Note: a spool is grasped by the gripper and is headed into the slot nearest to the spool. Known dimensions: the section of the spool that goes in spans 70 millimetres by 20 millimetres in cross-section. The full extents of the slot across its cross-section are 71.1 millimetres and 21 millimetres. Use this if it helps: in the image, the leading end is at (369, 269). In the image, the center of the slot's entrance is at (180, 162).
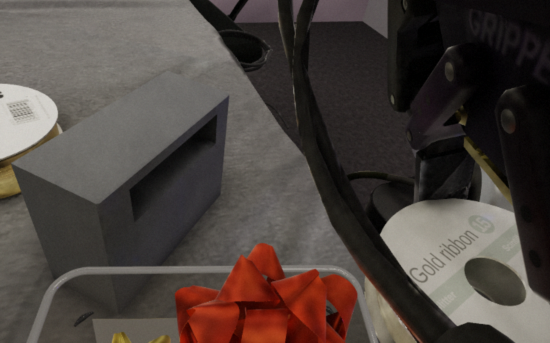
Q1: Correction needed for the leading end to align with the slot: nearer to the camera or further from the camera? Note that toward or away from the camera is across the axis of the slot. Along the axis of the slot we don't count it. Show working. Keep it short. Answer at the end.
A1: Leading end at (369, 269), slot at (180, 162)
Gap along the axis ≈ 100.0 mm
Pushed straight in, it lands at (147, 171)
Its miss has a component of 25.7 px nearer to the camera
Scale that way ≈ 1.02 px/mm
Offset = 25.7 / 1.02 = 25.2 mm
Answer: further
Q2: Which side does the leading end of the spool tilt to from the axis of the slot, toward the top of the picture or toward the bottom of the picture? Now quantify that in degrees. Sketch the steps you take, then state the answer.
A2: Leading end at (369, 269)
50 mm back along its center line: (508, 300)
If it were straight, that would be at (505, 329)
The difference has a component of 27.7 px toward the top of the picture
At about 2.83 px/mm, that's 27.7 / 2.83 = 9.8 mm
Its tail end leans asin(9.8 / 50) = 11° that way, so its leading end points toward the bottom of the picture
Answer: down, 11 deg
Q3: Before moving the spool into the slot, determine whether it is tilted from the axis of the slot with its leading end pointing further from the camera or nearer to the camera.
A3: nearer
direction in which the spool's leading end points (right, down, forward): [-0.97, -0.19, 0.11]
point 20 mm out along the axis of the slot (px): (215, 177)
